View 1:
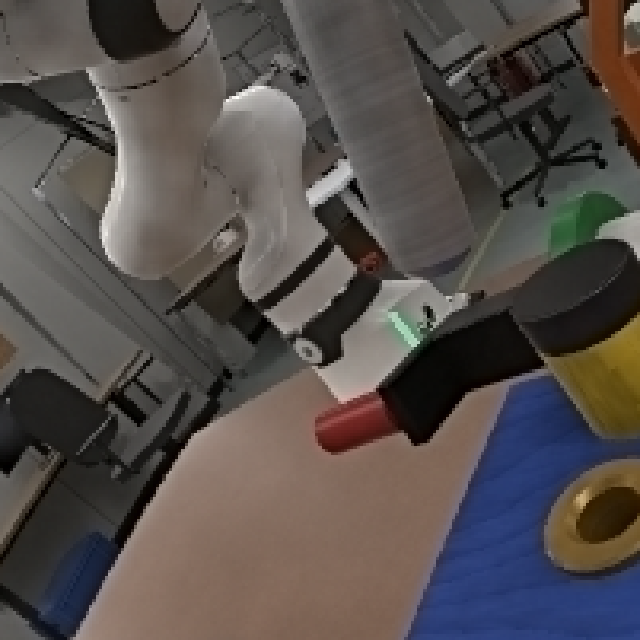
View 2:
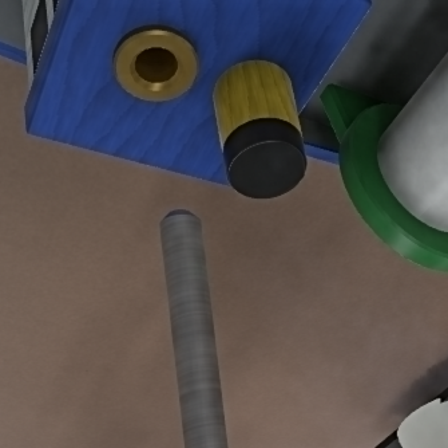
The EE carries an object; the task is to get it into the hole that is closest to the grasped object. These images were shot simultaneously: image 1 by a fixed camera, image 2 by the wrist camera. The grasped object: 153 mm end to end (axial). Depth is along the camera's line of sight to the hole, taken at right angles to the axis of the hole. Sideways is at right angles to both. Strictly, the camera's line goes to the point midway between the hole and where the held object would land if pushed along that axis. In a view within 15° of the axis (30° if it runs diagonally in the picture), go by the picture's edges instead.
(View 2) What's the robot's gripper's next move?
Tilt the object's back end 15.8 degrees towards the camera, pivoting on its leading end. Move the object 1.5 mm towards the camera. Then guide it straight in.
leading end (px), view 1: [440, 267]
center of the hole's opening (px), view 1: [604, 509]
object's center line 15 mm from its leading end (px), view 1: [383, 118]
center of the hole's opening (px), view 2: [156, 69]
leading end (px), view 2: [179, 214]
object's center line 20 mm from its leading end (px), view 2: [191, 318]
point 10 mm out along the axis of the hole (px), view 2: [162, 108]
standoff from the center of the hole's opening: 34.1 mm
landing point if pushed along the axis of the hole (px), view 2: [159, 75]
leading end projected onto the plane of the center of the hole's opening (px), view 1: [615, 500]
